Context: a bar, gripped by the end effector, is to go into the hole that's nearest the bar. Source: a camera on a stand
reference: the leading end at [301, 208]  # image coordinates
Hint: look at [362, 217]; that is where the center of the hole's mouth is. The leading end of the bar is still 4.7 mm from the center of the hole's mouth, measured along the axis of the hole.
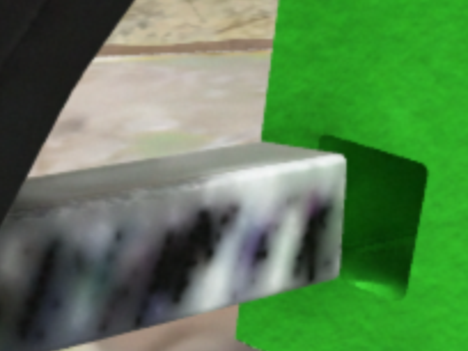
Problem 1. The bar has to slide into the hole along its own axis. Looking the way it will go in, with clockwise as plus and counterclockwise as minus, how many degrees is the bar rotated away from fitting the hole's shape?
-7°
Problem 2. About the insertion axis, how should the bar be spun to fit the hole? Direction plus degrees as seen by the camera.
CW 7°
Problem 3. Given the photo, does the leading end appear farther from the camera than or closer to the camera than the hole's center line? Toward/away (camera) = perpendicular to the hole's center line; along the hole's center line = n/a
farther
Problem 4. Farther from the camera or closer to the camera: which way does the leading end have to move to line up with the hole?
closer
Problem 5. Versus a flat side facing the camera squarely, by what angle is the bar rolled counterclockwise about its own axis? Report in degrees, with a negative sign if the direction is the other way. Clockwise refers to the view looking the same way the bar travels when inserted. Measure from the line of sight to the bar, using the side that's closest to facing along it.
-18
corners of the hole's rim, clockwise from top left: [319, 131], [429, 165], [405, 304], [300, 264]
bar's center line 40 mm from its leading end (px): [53, 262]
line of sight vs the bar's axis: 42°
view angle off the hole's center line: 39°
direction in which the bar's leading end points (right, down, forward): [0.74, -0.22, 0.63]
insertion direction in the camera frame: [0.74, -0.21, 0.63]
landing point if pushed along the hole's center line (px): [326, 203]
